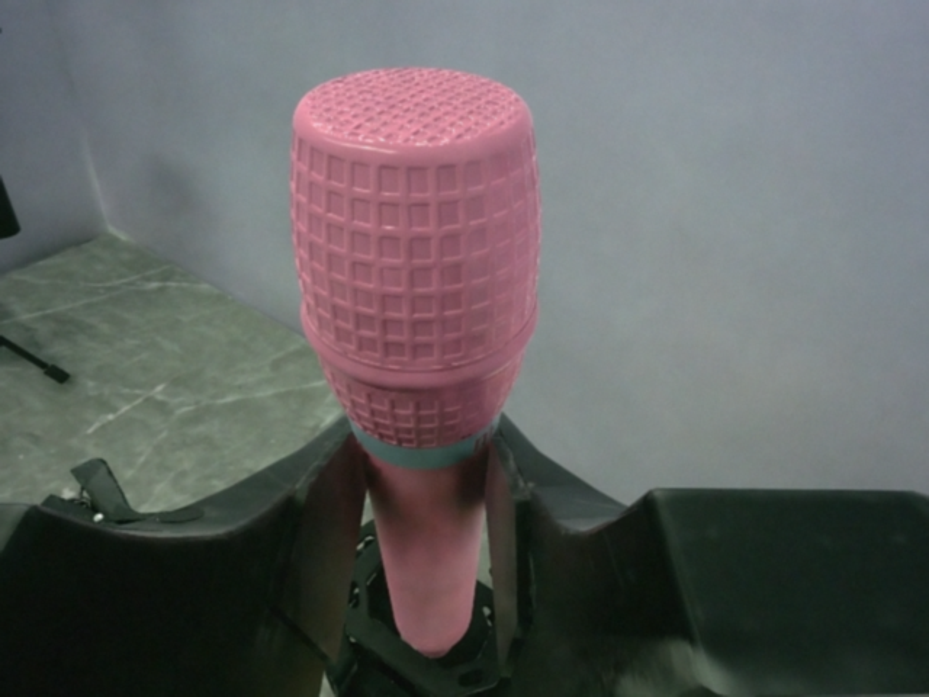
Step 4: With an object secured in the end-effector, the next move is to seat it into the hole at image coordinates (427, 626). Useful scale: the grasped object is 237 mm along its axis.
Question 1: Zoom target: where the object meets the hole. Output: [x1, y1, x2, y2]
[330, 537, 490, 697]
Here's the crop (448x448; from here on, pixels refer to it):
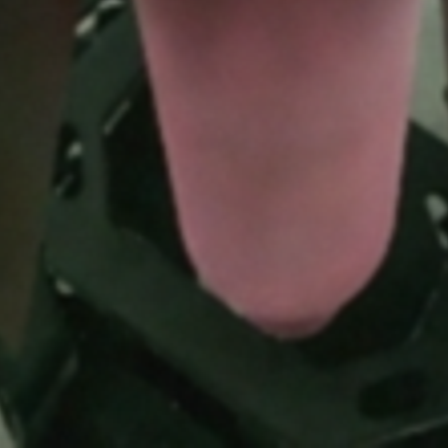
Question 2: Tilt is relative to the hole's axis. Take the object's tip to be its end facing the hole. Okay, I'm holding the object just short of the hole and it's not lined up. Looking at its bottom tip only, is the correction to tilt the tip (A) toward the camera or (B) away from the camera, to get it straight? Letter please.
A
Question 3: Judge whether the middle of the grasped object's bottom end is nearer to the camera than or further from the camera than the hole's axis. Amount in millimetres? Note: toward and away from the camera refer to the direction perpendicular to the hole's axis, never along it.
12.1 mm nearer
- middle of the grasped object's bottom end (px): x=291, y=285
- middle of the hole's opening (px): x=271, y=250
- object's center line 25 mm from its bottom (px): x=289, y=229
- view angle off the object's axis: 17°
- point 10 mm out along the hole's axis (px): x=277, y=229
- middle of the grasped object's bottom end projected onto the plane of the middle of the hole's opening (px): x=275, y=330
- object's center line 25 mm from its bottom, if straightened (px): x=311, y=228
